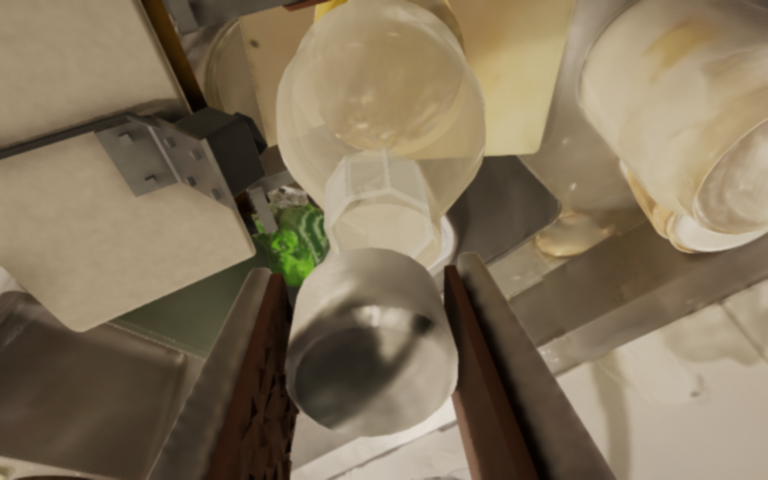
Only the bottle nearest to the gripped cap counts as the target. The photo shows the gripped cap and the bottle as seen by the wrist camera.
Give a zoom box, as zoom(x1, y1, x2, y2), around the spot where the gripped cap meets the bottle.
zoom(170, 140, 480, 450)
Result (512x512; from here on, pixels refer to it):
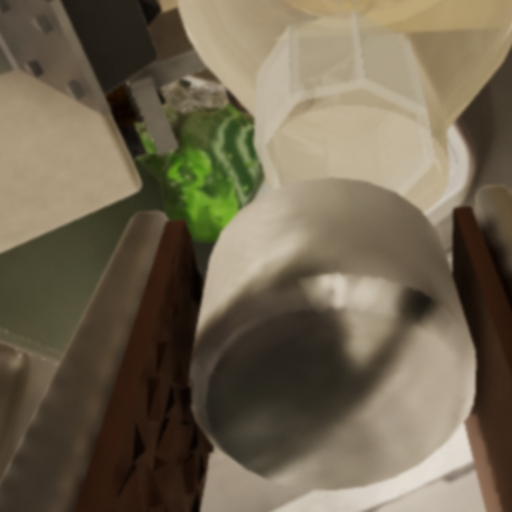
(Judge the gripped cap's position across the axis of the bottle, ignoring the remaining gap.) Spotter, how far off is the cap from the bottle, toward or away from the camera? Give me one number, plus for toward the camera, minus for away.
-8 mm
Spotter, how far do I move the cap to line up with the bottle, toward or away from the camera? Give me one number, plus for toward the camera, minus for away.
+8 mm
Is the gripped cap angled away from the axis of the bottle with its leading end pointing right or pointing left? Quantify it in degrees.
Left, 1°
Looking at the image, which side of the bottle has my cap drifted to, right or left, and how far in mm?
Left, 3 mm
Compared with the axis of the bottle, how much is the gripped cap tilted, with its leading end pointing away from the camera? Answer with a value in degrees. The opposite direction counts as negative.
14
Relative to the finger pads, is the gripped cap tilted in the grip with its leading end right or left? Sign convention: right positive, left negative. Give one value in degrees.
0
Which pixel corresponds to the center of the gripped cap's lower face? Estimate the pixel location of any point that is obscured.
[329, 281]
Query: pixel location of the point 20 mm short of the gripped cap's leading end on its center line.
[336, 405]
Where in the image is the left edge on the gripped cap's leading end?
[208, 290]
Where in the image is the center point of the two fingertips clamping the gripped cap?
[330, 295]
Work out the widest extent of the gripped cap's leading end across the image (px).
240 px
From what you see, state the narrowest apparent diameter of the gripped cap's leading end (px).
191 px
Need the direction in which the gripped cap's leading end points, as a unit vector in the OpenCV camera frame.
[-0.07, -0.48, 0.87]
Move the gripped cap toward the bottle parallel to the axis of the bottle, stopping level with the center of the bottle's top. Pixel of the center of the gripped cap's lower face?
[324, 195]
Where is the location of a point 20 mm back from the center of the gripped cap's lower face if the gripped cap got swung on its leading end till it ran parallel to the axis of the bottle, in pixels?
[337, 434]
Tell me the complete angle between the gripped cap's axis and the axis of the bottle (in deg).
14°
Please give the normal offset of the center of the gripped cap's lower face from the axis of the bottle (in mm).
8 mm
